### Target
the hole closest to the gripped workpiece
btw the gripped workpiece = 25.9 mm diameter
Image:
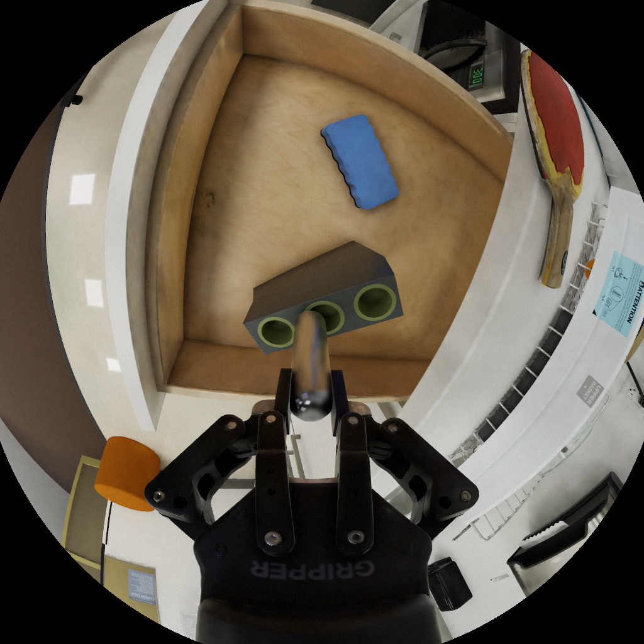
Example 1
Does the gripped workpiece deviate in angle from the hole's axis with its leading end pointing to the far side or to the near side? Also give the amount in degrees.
4.0° to the far side
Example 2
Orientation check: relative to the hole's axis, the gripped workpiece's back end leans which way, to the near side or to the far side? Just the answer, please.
Near side
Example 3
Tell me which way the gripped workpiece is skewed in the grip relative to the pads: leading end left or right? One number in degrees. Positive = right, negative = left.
-0.6
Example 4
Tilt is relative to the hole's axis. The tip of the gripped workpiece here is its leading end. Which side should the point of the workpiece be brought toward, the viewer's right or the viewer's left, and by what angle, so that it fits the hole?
The viewer's right, 3.6°
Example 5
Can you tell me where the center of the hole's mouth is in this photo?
(323, 318)
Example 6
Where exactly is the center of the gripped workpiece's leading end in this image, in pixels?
(310, 322)
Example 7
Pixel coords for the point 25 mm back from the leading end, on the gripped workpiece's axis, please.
(310, 340)
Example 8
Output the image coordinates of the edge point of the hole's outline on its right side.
(340, 319)
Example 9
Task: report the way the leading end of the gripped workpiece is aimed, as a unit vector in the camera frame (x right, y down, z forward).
[-0.05, -0.54, 0.84]
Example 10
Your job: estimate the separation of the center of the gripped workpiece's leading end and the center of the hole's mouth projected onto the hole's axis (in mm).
6.1
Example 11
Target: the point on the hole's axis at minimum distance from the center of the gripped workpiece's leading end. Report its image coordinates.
(323, 323)
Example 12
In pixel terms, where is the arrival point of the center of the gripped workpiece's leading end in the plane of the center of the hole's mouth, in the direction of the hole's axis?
(310, 318)
